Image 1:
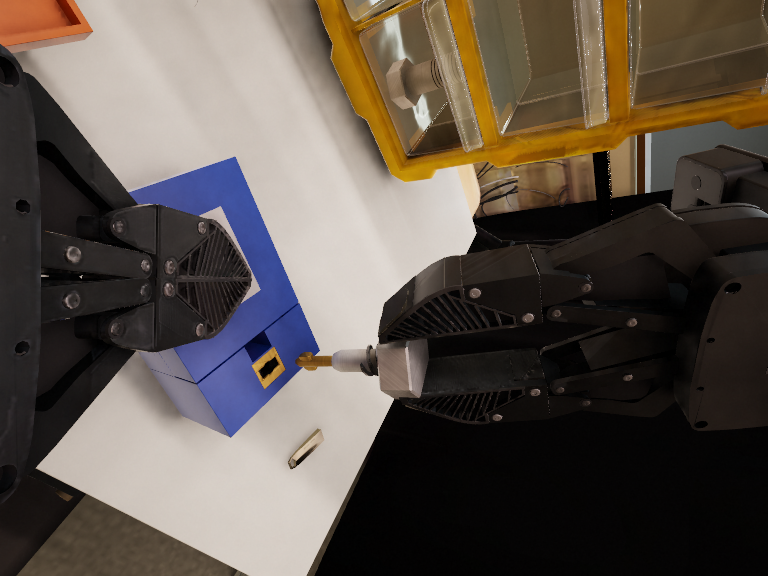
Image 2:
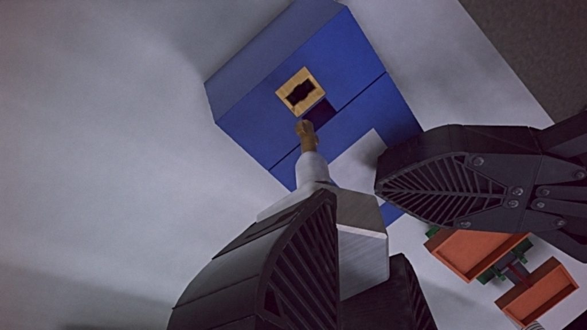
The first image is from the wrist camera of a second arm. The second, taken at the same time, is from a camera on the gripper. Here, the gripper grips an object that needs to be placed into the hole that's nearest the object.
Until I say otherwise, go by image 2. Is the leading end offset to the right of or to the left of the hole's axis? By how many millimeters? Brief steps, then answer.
Leading end at (305, 122), hole at (301, 92)
Gap along the axis ≈ 18.0 mm
Pushed straight in, it lands at (293, 105)
Its miss has a component of 7.8 px to the left
Scale that way ≈ 2.08 px/mm
Offset = 7.8 / 2.08 = 3.8 mm
Final answer: Left, 3.8 mm
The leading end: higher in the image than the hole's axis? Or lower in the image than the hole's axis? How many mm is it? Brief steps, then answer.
Leading end at (305, 122), hole at (301, 92)
Gap along the axis ≈ 18.0 mm
Pushed straight in, it lands at (293, 105)
Its miss has a component of 12.0 px toward the bottom of the picture
Scale that way ≈ 2.03 px/mm
Offset = 12.0 / 2.03 = 5.9 mm
Final answer: Lower, 5.9 mm
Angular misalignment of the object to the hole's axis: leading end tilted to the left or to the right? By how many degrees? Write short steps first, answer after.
Leading end at (305, 122)
30 mm back along its center line: (311, 168)
If it were straight, that would be at (331, 157)
The difference has a component of 18.4 px to the left
At about 2.61 px/mm, that's 18.4 / 2.61 = 7.0 mm
Its tail end leans asin(7.0 / 30) = 13° that way, so its leading end points to the right
Final answer: Right, 13°
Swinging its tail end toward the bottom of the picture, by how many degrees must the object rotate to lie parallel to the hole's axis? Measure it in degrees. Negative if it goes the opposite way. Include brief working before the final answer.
Leading end at (305, 122)
30 mm back along its center line: (311, 168)
If it were straight, that would be at (331, 157)
The difference has a component of 9.9 px toward the bottom of the picture
At about 2.32 px/mm, that's 9.9 / 2.32 = 4.3 mm
Its tail end leans asin(4.3 / 30) = 8° that way, so its leading end points toward the top of the picture
Final answer: -8
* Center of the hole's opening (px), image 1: (269, 367)
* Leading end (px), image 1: (296, 361)
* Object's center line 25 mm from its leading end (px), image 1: (335, 360)
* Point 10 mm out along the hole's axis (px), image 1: (280, 370)
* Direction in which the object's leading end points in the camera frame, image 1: [-0.93, 0.08, 0.36]
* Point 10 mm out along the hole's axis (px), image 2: (308, 101)
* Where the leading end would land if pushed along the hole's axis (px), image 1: (275, 357)
